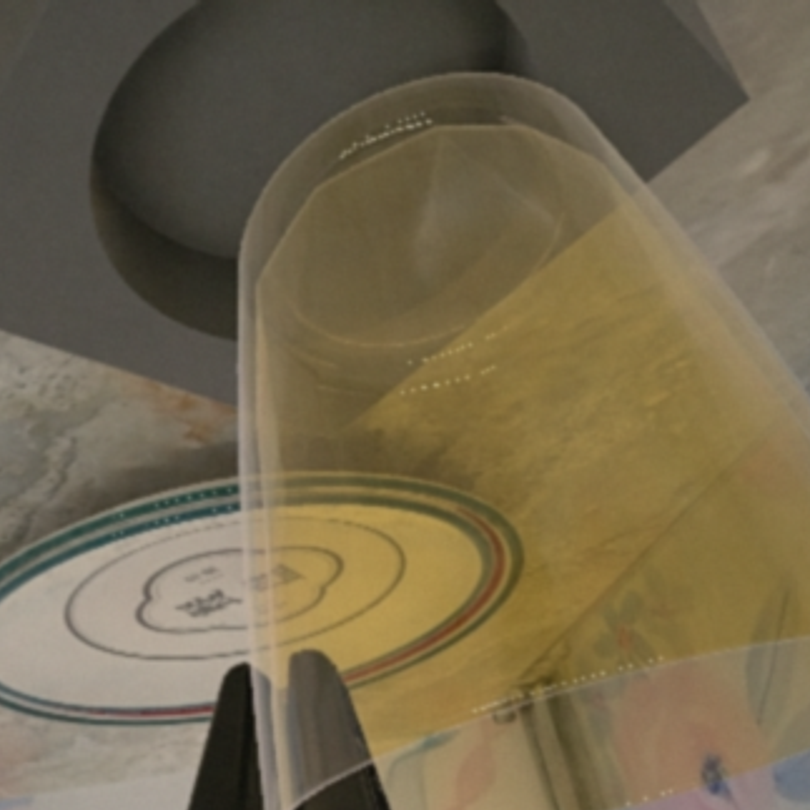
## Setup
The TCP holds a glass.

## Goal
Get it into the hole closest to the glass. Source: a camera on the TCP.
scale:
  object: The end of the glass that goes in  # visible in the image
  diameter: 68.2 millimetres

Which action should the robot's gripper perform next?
Shift the glass 12.7 mm to the left and 16.2 mm nearer to the camera. Then slide it straight in.

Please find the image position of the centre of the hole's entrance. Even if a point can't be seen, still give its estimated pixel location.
(320, 192)

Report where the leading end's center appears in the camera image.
(420, 241)

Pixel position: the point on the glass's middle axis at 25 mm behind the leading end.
(459, 359)

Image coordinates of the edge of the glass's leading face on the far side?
(446, 351)

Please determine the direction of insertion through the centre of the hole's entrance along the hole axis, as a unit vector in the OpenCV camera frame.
[-0.19, -0.90, 0.39]

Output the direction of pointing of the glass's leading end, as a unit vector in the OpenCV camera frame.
[-0.20, -0.89, 0.41]

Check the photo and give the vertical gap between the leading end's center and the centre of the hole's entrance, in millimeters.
1.3 mm

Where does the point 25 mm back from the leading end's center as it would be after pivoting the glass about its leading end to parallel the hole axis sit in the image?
(458, 361)

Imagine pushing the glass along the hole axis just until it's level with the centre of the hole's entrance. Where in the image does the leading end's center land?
(418, 236)

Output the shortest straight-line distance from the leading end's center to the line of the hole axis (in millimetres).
20.6 mm
